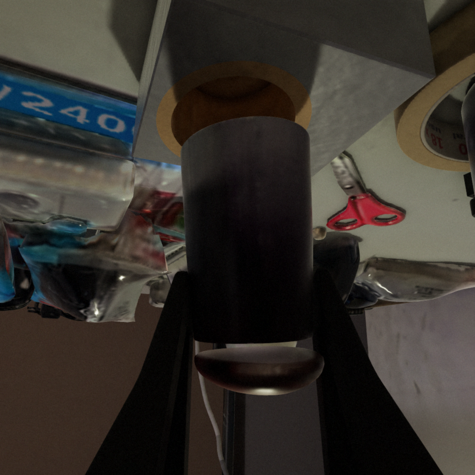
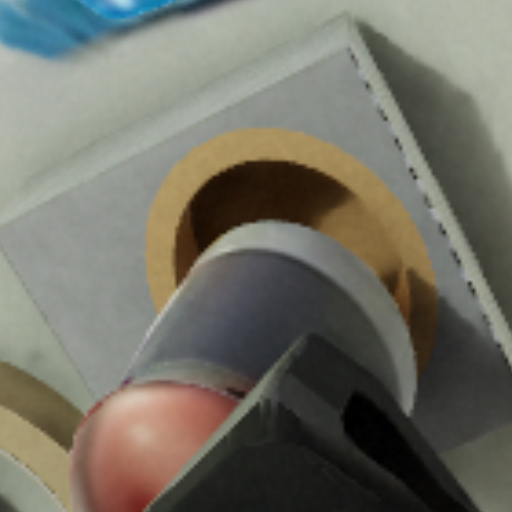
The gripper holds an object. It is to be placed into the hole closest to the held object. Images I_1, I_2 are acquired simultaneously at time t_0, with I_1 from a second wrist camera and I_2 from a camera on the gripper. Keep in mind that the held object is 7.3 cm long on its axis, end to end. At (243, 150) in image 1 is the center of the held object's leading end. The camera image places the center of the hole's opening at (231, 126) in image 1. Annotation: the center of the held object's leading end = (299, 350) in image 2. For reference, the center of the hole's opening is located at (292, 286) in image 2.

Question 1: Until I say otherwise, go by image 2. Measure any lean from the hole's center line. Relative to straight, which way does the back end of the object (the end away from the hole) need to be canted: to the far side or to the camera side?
Far side

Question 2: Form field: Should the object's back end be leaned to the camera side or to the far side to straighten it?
The back end should be leaned 2.7° to the far side.

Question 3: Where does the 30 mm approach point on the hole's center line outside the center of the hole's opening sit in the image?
(285, 355)

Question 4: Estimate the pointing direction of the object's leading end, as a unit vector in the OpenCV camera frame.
[0.29, -0.34, 0.90]

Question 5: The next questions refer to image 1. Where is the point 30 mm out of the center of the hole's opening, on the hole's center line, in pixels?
(229, 206)

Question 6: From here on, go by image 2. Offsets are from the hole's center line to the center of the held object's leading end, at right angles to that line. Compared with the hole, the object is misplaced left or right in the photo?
Right

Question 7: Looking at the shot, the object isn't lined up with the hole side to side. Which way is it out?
Right

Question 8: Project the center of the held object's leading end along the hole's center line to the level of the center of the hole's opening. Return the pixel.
(301, 321)

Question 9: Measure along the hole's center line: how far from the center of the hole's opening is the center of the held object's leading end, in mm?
12.9 mm

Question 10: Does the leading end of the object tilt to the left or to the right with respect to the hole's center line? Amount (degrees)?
8.9° right

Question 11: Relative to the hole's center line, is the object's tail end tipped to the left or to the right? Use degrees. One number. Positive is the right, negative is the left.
-8.9

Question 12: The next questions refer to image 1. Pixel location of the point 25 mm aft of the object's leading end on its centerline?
(246, 227)

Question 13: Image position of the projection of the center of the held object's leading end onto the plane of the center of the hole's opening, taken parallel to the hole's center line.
(243, 116)

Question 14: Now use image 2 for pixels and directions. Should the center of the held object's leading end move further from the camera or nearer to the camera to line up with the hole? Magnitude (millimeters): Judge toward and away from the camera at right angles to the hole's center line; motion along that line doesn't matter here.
6.7 mm nearer

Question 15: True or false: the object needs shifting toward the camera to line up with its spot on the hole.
True

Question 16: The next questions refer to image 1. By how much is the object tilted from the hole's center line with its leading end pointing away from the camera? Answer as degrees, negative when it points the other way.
-8.7

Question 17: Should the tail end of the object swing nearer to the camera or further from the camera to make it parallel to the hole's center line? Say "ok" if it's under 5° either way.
Nearer
